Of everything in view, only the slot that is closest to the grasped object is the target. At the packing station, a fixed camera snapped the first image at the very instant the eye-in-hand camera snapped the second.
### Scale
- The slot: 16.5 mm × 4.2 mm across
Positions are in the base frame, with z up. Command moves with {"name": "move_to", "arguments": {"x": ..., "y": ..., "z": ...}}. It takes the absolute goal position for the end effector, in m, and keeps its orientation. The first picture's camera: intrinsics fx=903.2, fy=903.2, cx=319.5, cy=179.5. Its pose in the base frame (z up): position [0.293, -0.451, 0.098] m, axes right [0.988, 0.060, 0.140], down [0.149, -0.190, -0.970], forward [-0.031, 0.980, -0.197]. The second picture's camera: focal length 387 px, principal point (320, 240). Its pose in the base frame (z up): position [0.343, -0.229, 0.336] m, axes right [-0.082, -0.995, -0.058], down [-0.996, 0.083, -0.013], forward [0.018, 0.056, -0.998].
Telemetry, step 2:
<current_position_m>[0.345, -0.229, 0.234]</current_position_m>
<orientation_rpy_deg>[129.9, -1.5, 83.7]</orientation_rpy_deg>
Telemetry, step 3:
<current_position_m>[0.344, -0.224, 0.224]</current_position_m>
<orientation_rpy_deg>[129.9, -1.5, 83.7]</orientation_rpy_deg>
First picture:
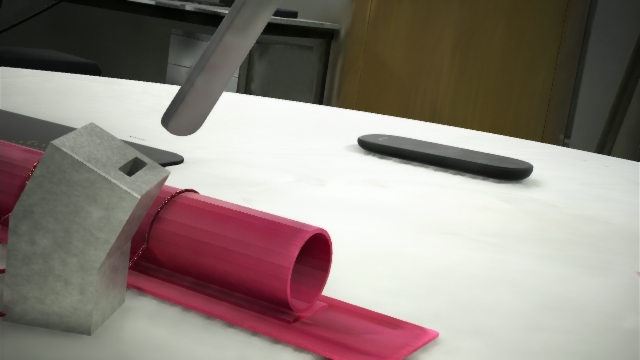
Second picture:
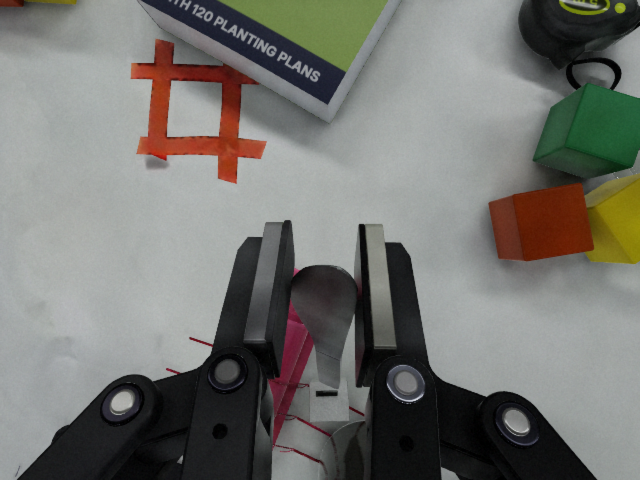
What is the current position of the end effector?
[0.344, -0.224, 0.224]

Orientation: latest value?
[129.9, -1.5, 83.7]

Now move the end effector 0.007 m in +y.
{"name": "move_to", "arguments": {"x": 0.344, "y": -0.217, "z": 0.224}}
